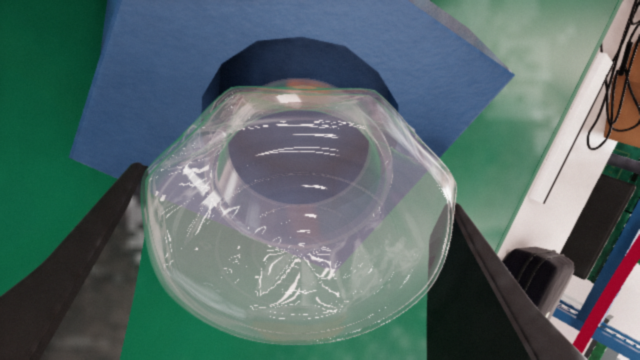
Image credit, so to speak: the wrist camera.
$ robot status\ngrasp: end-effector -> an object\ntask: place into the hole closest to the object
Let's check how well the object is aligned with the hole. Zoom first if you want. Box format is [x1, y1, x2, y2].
[160, 0, 490, 330]
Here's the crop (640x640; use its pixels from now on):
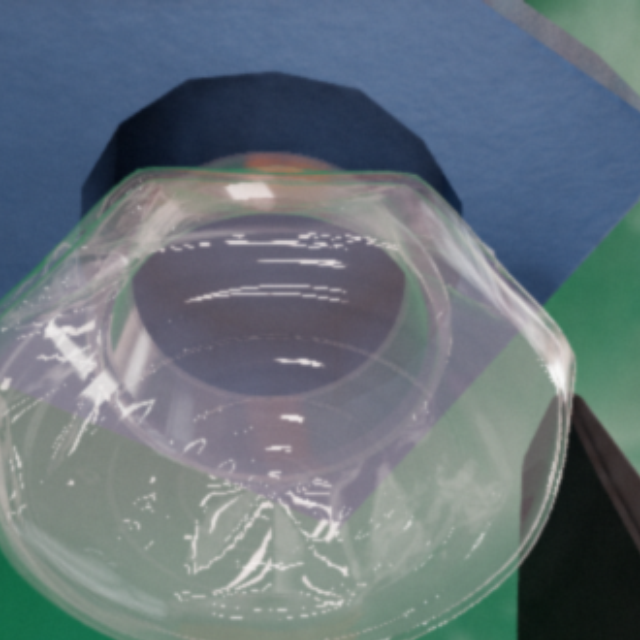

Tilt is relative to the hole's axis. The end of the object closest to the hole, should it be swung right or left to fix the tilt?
It should be swung right.

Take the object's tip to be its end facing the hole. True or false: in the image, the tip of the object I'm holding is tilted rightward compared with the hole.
False

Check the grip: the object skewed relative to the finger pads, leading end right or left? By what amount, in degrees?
right, 1°
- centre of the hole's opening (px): (270, 265)
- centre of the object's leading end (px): (269, 289)
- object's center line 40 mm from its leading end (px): (274, 482)
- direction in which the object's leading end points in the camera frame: [-0.05, -0.57, 0.82]
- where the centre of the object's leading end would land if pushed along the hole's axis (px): (272, 265)
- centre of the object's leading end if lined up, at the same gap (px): (268, 289)
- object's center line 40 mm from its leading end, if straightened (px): (250, 485)
